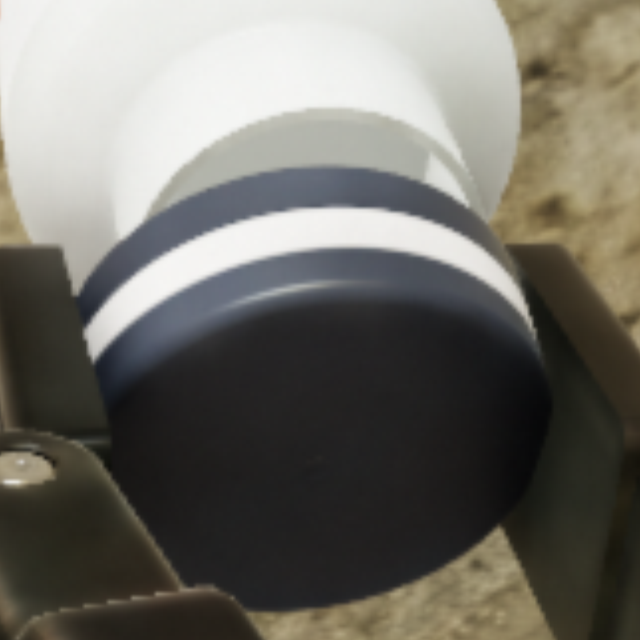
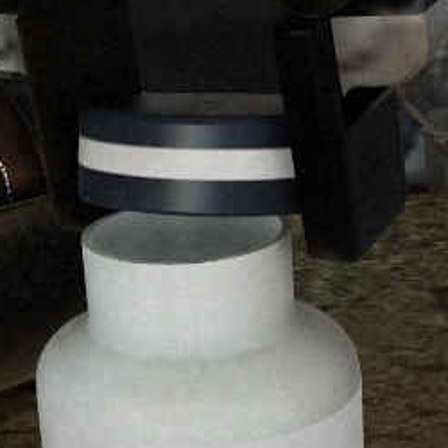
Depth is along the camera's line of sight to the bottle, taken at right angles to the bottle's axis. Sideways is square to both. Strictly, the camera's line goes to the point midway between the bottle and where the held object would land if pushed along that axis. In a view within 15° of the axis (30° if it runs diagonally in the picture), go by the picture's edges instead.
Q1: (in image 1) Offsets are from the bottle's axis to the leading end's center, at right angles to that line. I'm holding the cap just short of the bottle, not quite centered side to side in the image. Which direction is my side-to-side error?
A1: Leftward.
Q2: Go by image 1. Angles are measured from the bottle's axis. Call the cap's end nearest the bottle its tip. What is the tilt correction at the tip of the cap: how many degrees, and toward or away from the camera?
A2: 9° away from the camera
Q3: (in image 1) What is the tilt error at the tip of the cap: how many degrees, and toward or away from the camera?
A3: 9° toward the camera
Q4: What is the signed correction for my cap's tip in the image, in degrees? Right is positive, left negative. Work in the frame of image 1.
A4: -4°
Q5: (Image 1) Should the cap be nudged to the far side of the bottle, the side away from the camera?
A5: No
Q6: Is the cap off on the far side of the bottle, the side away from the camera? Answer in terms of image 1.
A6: Yes
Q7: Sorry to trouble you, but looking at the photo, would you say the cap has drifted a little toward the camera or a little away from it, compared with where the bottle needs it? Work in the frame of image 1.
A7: away
